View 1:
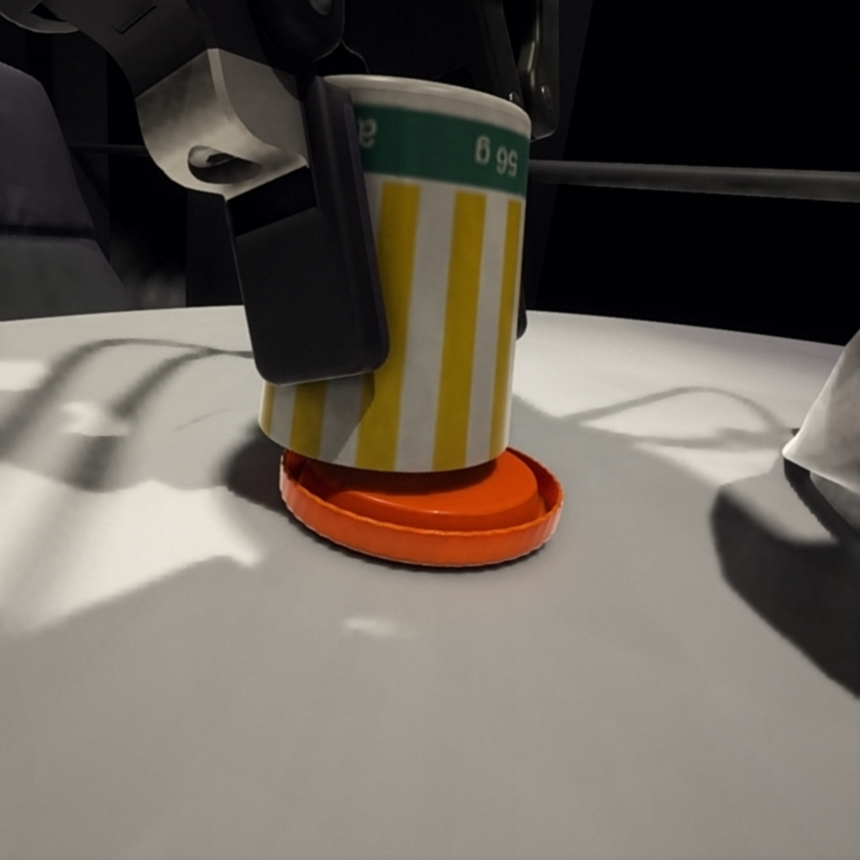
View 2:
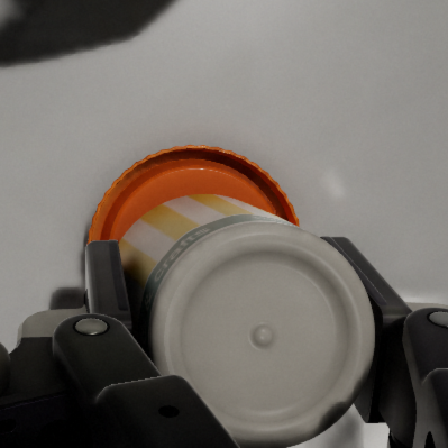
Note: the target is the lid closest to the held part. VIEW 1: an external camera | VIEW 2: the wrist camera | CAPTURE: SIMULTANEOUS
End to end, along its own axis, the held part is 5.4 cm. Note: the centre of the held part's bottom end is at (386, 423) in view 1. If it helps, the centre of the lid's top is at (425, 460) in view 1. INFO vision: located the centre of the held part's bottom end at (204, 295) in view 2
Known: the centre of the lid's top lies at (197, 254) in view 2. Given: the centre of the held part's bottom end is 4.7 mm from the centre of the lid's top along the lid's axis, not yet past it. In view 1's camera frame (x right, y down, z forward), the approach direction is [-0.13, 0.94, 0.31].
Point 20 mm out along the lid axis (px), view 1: (440, 354)
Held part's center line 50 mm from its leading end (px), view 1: (413, 133)
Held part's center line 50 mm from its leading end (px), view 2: (259, 333)
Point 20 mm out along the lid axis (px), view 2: (212, 260)
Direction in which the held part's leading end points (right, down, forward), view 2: [-0.07, 0.01, 1.00]
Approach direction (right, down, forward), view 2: [-0.05, 0.03, 1.00]
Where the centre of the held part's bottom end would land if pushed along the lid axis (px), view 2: (201, 293)
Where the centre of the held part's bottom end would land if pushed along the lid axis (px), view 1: (383, 446)

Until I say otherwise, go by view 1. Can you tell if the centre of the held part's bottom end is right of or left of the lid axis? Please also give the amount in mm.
Left, 8.1 mm

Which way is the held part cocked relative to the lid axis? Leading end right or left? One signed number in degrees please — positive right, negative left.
1

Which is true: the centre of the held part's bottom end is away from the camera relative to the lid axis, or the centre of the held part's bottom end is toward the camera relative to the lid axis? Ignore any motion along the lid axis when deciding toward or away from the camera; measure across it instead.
Away

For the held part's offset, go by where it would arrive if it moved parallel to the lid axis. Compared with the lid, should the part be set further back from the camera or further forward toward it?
Further forward

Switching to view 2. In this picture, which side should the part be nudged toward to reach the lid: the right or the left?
It should be nudged toward the left.

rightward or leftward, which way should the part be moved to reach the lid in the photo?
leftward

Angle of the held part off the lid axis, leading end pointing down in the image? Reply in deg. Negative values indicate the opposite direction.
-1
